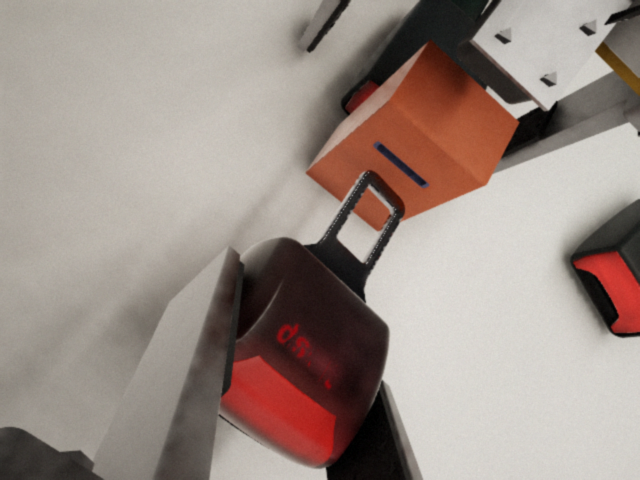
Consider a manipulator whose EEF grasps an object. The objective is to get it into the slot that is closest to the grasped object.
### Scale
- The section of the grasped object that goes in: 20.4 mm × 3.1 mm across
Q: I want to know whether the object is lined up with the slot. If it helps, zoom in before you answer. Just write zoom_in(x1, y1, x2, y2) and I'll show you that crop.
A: zoom_in(150, 60, 470, 380)
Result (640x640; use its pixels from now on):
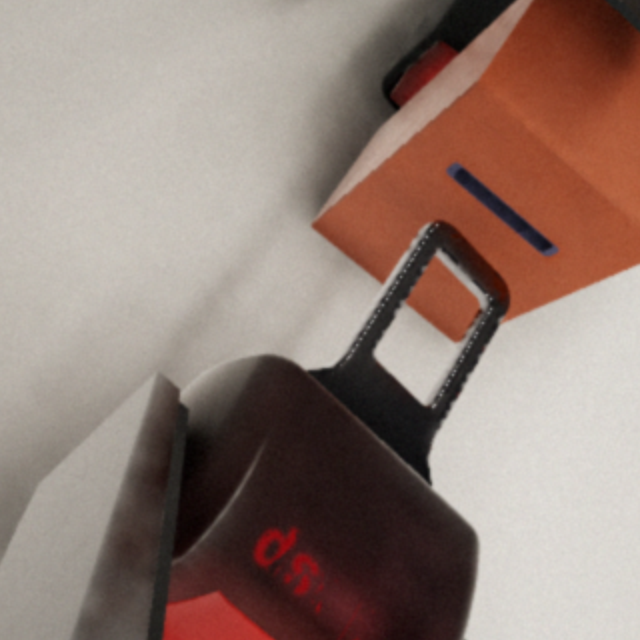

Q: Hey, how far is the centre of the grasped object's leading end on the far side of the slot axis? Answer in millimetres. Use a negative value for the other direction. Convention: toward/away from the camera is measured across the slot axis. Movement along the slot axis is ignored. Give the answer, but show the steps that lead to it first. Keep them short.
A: Leading end at (474, 253), slot at (502, 210)
Gap along the axis ≈ 12.5 mm
Pushed straight in, it lands at (508, 199)
Its miss has a component of 12.6 px toward the camera
Scale that way ≈ 3.34 px/mm
Offset = 12.6 / 3.34 = 3.8 mm
Answer: -3.8

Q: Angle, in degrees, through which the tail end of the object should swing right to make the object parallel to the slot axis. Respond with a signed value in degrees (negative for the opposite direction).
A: 0

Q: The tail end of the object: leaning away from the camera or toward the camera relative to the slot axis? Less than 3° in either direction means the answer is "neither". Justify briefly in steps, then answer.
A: Leading end at (474, 253)
50 mm back along its center line: (324, 497)
If it were straight, that would be at (319, 503)
The difference has a component of 6.7 px toward the camera
At about 1.85 px/mm, that's 6.7 / 1.85 = 3.6 mm
Its tail end leans asin(3.6 / 50) = 4° that way, so its leading end points away from the camera
Answer: Toward

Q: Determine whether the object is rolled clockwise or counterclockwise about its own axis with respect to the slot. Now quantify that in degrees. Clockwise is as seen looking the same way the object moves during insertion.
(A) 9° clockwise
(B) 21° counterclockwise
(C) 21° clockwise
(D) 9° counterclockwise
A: A

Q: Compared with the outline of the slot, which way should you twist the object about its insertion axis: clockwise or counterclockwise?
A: Twist it counterclockwise.

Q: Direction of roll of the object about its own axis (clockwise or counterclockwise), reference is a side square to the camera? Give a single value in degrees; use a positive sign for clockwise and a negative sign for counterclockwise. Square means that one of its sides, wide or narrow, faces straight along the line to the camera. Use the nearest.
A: 26

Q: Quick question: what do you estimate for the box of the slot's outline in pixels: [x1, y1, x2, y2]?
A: [450, 166, 554, 252]

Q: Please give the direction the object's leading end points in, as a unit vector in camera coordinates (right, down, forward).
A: [0.49, -0.75, 0.45]

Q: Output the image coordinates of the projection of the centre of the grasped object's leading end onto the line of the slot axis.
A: (469, 264)
